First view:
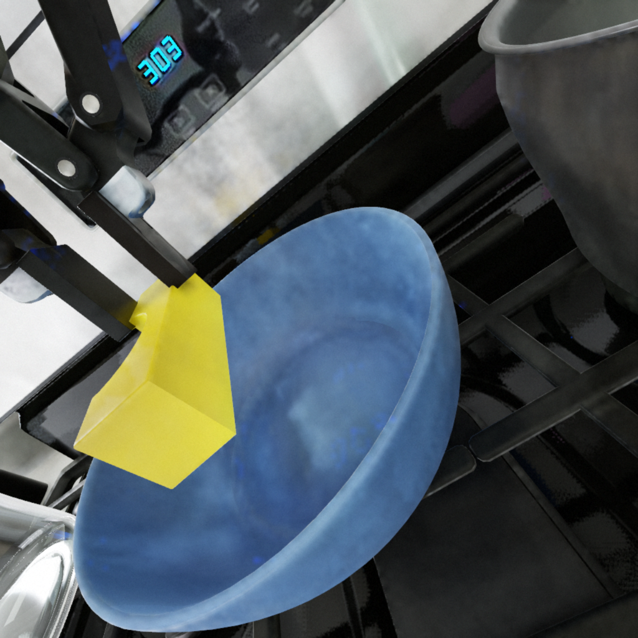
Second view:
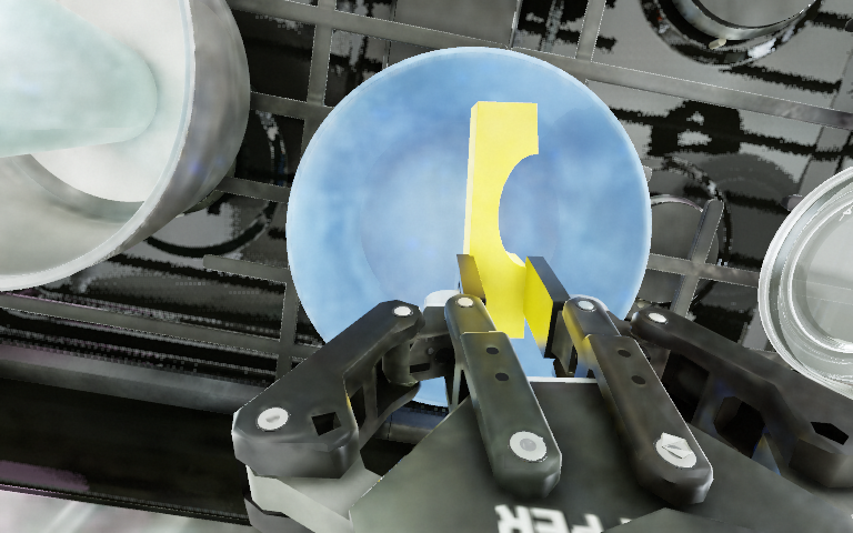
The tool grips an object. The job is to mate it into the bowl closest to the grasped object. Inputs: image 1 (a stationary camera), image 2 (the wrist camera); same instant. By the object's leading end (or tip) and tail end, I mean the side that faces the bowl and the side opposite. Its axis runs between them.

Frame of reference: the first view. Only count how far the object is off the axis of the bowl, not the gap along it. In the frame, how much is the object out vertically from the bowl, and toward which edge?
13.3 mm, toward the bottom edge
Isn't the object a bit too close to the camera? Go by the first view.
Yes
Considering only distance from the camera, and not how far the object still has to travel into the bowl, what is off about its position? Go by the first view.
It is too close to the camera
